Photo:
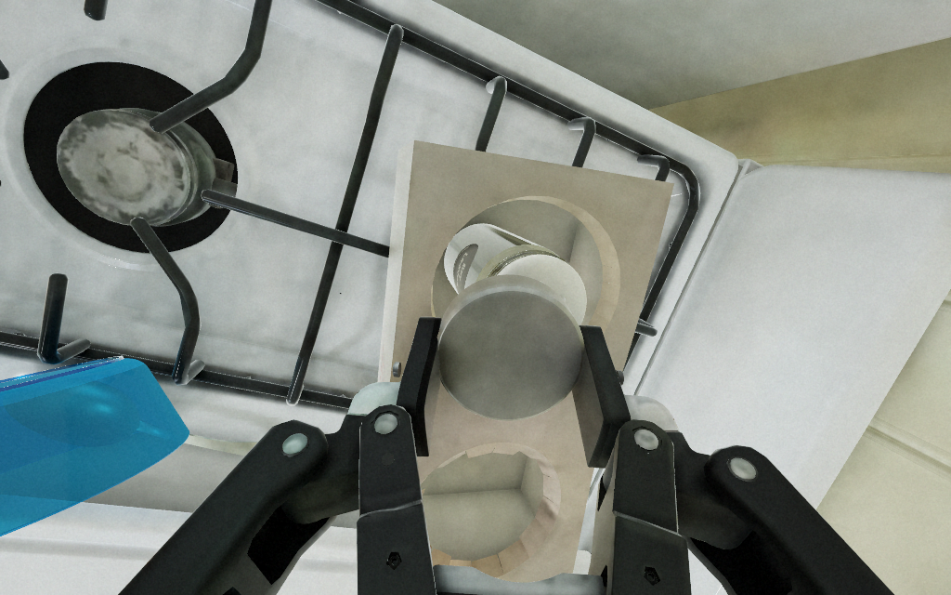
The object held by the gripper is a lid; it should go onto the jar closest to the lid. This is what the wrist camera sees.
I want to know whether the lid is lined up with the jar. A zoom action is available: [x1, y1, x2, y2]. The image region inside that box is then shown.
[350, 170, 690, 510]
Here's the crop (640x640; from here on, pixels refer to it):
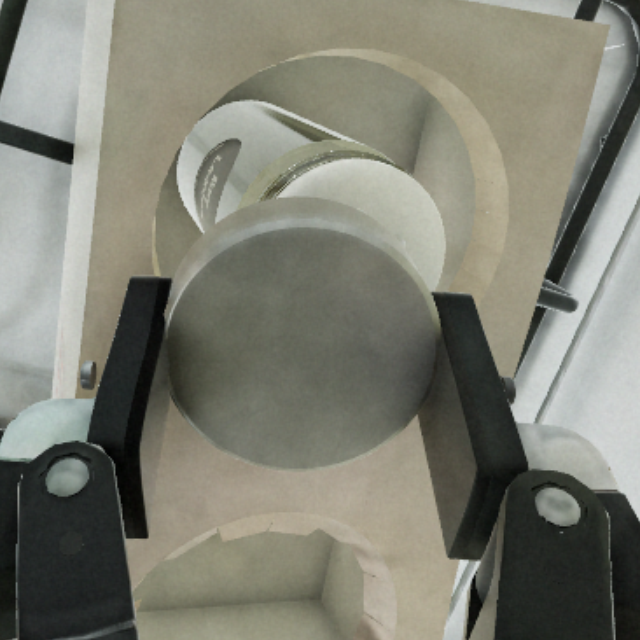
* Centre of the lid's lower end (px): x=295, y=319
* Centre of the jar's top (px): x=355, y=262
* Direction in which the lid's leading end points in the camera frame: [0.01, -0.33, 0.95]
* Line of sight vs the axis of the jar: 29°
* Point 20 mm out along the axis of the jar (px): x=399, y=299
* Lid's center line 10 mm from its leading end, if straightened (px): x=314, y=343
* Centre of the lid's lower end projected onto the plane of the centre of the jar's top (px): x=272, y=290
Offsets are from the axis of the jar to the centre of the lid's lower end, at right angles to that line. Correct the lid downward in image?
No
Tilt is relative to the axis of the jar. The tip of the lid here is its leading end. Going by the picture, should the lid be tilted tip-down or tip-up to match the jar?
tip-down
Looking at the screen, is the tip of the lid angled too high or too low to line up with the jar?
Too high
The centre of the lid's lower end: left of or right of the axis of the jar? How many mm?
Left, 17 mm
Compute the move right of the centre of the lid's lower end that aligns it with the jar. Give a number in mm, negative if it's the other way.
17
